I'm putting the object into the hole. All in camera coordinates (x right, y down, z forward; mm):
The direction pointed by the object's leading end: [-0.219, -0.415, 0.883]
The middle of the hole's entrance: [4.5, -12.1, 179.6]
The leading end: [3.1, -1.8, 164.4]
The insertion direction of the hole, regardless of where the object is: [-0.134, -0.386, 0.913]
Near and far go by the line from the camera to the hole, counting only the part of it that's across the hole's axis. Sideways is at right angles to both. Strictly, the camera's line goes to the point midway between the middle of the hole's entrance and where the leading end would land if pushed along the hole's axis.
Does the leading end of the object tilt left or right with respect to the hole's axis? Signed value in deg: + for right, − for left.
-4

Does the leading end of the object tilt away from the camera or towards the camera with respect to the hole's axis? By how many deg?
towards, 4 degrees

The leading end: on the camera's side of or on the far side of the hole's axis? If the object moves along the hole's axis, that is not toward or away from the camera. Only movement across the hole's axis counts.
far side

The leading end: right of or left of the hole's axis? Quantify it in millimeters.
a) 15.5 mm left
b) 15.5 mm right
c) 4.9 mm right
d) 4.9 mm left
d
